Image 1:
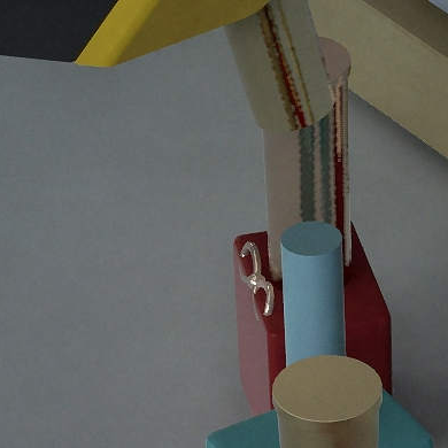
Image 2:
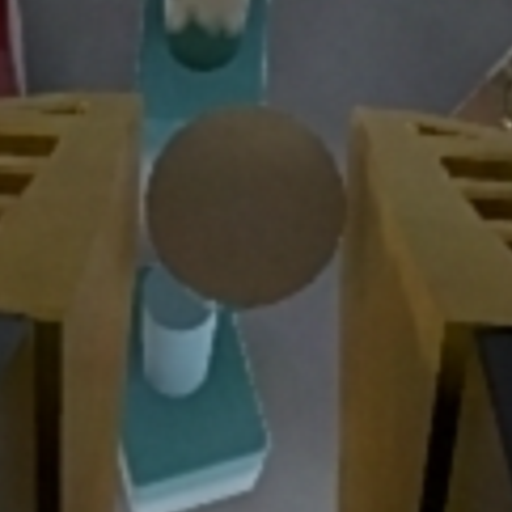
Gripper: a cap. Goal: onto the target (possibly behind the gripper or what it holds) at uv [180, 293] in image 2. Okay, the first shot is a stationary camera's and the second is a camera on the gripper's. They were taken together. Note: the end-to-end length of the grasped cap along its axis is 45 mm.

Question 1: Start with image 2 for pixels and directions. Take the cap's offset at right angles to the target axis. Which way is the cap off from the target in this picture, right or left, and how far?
Right, 5 mm
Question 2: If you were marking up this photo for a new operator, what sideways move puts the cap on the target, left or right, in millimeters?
Left, 5 mm
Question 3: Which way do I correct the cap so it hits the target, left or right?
left
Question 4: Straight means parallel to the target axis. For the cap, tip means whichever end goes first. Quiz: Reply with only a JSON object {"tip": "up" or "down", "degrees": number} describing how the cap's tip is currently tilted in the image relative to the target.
{"tip": "up", "degrees": 13}
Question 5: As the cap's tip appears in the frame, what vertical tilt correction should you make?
Tip tilted down
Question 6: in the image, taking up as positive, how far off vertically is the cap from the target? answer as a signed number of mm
-3 mm
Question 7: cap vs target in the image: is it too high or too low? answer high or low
low
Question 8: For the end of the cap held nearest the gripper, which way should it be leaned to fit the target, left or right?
right
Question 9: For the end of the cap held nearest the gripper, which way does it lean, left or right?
left
